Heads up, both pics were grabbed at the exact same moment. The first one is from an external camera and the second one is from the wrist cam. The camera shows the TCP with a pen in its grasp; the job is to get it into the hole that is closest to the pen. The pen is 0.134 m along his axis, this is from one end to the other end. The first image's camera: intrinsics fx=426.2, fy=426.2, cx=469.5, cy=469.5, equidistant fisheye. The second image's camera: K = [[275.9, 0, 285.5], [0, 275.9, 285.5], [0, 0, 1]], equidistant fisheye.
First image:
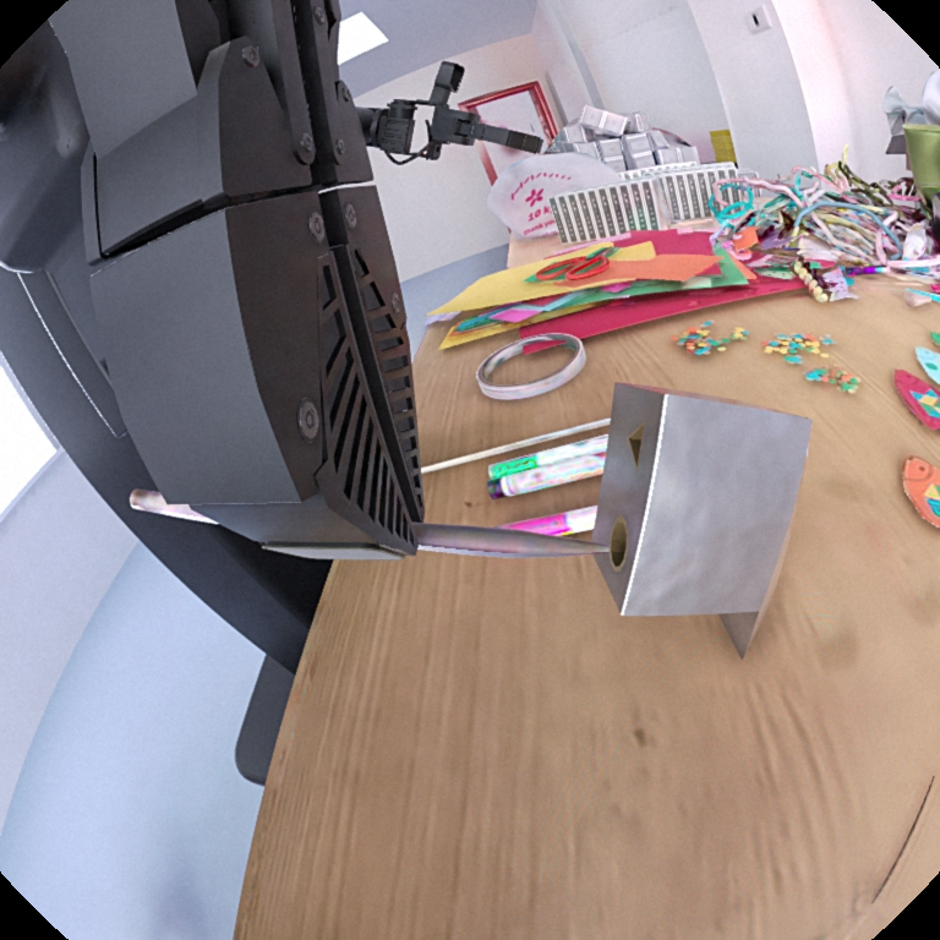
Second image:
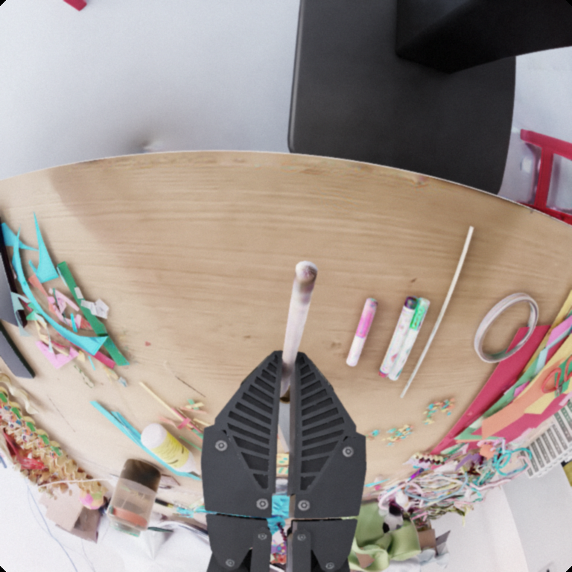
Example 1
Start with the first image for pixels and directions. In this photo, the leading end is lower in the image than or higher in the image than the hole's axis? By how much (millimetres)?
Lower, 1 mm
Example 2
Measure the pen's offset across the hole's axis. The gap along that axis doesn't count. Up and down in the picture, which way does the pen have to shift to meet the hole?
Up
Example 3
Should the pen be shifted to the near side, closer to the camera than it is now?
No
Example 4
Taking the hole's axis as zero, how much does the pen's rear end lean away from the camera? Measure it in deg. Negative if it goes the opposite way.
0
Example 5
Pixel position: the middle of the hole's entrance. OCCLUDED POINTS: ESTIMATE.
(618, 543)
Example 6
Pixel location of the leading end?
(608, 549)
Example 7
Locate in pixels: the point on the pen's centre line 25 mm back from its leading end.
(505, 542)
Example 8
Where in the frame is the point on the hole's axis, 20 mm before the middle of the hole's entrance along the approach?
(541, 539)
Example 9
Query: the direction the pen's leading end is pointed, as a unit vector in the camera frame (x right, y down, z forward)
[1.00, 0.08, -0.03]
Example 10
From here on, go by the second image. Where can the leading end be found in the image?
(280, 395)
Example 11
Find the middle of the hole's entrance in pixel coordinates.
(286, 394)
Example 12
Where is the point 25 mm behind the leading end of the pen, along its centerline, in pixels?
(283, 386)
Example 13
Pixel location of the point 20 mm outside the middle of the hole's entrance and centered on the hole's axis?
(288, 386)
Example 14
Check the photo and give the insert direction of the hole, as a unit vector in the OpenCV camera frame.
[-0.07, 0.60, 0.80]
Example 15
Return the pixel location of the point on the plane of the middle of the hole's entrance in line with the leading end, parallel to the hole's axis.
(280, 397)
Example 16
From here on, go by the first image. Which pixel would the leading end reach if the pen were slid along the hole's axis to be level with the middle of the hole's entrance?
(623, 549)
